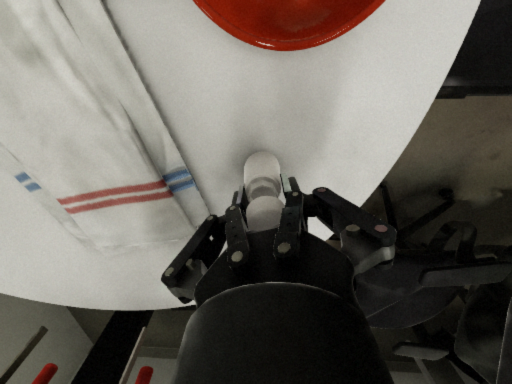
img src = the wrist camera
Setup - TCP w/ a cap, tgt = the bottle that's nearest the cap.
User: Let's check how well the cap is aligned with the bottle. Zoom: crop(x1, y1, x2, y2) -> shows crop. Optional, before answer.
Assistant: crop(220, 170, 320, 270)
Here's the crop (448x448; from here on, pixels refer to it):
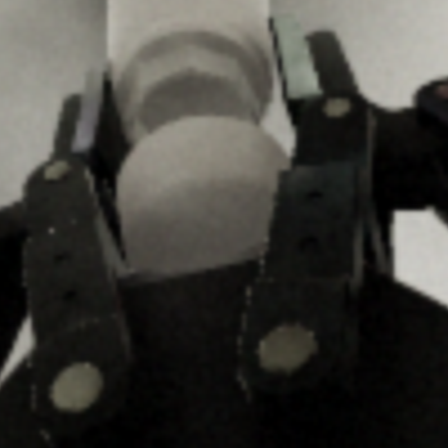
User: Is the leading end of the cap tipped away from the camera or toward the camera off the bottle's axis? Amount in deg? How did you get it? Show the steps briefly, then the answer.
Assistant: Leading end at (206, 193)
10 mm back along its center line: (209, 231)
If it were straight, that would be at (209, 228)
The difference has a component of 2.9 px away from the camera
At about 4.62 px/mm, that's 2.9 / 4.62 = 0.6 mm
Its rear end leans asin(0.6 / 10) = 3° that way, so its leading end points toward the camera
Final answer: Toward, 3°
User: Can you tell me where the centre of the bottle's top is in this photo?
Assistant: (192, 128)
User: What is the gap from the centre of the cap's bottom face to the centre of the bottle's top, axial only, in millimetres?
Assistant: 21.4 mm
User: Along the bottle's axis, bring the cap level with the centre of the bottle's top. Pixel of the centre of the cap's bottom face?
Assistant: (201, 130)
